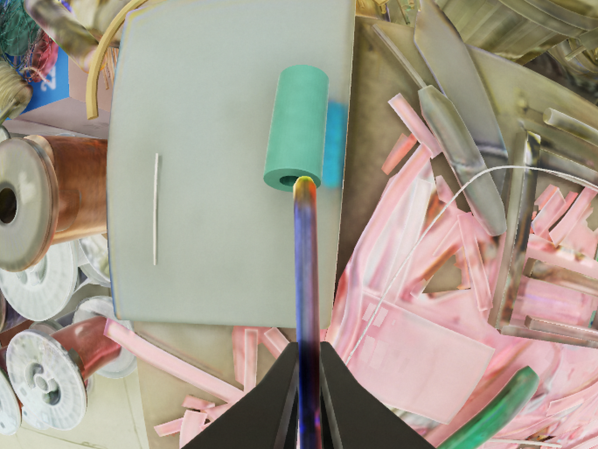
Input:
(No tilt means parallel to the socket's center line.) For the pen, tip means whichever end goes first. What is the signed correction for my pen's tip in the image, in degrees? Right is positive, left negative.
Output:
6°
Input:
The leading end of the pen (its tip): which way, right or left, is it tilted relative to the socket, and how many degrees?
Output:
Left, 6°
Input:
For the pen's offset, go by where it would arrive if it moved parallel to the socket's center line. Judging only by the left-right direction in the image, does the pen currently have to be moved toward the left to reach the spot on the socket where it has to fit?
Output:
Yes
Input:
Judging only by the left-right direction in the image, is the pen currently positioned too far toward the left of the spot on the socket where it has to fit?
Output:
No
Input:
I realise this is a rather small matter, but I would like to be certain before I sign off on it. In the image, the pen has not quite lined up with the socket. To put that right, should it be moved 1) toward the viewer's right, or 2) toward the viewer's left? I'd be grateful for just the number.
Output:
2
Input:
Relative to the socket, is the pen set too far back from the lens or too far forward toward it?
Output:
Too far forward toward the lens, 4.9 mm.
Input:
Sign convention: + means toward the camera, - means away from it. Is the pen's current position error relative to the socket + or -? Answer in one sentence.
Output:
The error is +.
